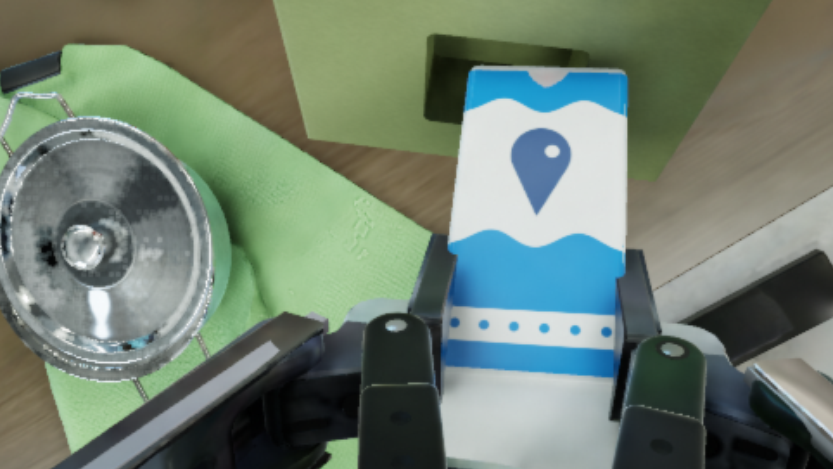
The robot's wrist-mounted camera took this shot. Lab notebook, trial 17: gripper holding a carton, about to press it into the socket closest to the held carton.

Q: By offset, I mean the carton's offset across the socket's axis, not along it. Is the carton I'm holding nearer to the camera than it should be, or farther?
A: It's farther than it should be.
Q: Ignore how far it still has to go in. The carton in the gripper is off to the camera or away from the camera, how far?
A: Away from the camera, 3.2 mm.
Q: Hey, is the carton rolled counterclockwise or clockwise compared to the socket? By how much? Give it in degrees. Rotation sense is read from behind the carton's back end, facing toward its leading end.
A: Counterclockwise, 10 degrees
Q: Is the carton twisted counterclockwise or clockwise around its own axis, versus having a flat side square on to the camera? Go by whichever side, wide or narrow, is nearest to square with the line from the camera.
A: Counterclockwise
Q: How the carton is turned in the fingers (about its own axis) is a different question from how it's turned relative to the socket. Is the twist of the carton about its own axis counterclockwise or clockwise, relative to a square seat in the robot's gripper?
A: Counterclockwise
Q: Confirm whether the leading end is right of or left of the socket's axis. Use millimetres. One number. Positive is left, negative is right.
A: -12.7
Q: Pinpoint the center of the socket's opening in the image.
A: (499, 89)
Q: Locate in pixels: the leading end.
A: (546, 104)
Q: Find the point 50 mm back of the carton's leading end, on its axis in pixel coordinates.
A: (534, 281)
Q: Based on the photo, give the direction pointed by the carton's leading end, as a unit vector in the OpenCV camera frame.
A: [0.11, -0.91, 0.39]
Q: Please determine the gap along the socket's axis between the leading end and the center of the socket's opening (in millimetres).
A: 1.7 mm
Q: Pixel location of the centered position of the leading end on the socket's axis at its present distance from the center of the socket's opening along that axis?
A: (499, 94)
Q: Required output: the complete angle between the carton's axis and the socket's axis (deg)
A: 1 degree
